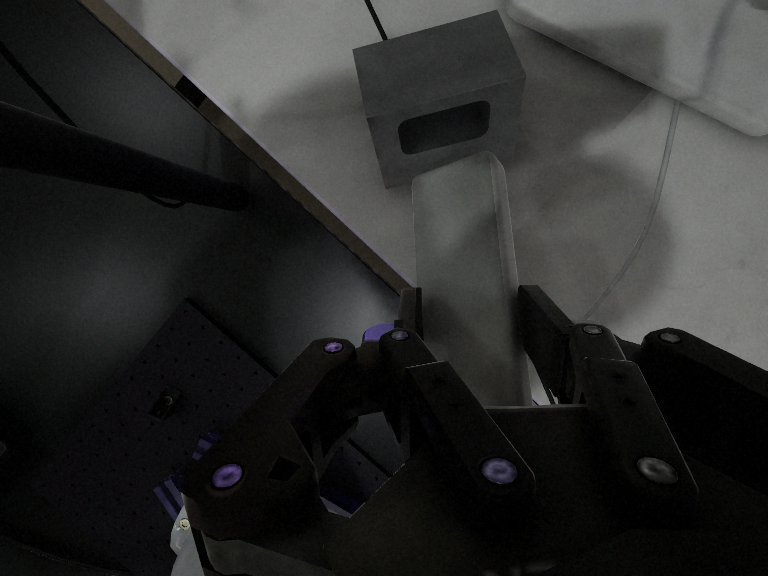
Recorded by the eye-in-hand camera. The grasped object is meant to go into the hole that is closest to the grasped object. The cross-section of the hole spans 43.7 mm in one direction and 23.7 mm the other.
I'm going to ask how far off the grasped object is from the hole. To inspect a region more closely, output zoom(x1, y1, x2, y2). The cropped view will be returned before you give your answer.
zoom(210, 40, 680, 510)
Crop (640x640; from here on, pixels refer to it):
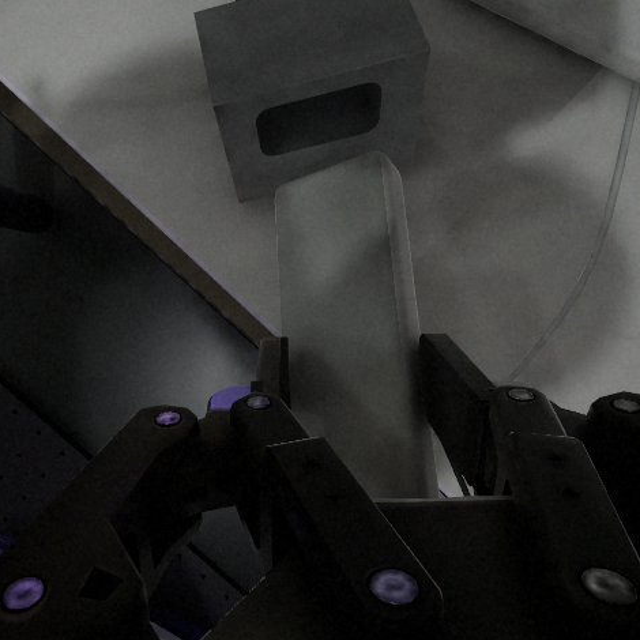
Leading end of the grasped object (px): (335, 176)
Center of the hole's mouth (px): (318, 121)
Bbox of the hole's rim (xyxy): [253, 78, 382, 159]
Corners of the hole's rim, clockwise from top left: (253, 112), (382, 78), (378, 129), (262, 159)
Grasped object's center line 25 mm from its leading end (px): (341, 245)
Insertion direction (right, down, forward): [-0.17, -0.89, 0.42]
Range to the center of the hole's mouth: 22.1 cm
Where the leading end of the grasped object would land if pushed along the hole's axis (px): (318, 120)
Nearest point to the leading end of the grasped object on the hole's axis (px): (336, 177)
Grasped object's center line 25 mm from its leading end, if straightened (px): (354, 238)
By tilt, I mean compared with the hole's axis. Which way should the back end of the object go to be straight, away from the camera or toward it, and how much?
Toward the camera, 5 degrees.
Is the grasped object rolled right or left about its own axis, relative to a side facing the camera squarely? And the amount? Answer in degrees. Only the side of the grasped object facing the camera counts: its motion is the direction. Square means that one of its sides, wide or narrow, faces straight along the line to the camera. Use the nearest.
23° left
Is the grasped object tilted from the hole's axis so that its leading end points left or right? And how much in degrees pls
10° right
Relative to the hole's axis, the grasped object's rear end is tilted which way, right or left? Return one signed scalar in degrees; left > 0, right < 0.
+10
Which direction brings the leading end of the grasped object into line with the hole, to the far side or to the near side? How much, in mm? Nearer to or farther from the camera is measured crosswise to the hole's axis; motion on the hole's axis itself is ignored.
0 mm
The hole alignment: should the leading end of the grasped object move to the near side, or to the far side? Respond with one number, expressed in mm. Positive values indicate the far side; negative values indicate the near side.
0
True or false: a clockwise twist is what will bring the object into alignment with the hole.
True
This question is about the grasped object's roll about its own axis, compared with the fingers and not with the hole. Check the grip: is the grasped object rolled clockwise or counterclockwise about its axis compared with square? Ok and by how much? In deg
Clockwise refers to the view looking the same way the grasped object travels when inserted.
33° counterclockwise
